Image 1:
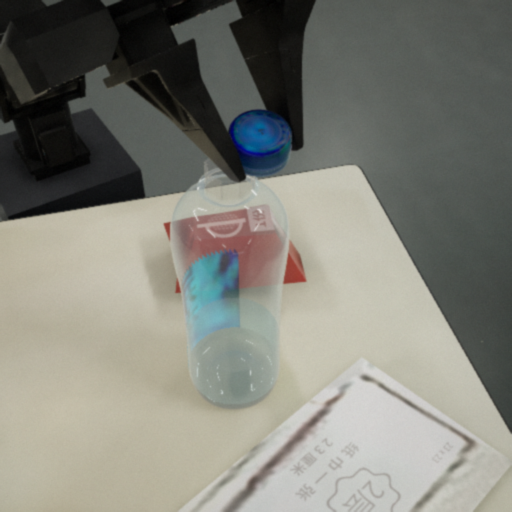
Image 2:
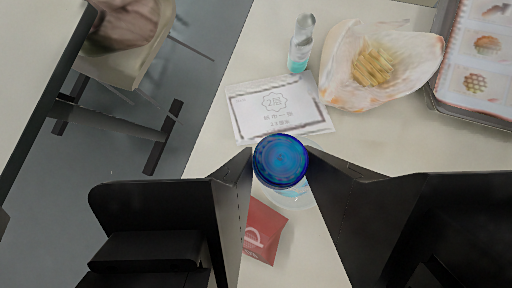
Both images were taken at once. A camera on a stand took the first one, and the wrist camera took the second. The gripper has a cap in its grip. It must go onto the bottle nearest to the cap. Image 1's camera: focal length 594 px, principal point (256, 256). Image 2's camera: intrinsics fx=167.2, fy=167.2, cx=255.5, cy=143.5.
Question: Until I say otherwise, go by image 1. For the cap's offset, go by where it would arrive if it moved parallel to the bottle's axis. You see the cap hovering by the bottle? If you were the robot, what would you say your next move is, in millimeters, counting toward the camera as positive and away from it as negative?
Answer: +3.7 mm

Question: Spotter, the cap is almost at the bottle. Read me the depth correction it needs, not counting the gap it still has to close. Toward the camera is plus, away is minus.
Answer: +3.7 mm

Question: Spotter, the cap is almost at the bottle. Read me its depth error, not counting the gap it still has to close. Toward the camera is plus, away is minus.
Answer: -3.7 mm

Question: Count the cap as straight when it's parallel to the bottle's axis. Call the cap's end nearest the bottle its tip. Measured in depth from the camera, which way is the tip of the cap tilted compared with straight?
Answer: Away from the camera

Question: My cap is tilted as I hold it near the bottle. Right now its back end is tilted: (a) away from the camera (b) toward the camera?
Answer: b

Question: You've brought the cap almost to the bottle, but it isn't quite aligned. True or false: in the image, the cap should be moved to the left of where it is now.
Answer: True

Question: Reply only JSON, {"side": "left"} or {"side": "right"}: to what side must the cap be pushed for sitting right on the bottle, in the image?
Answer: {"side": "left"}
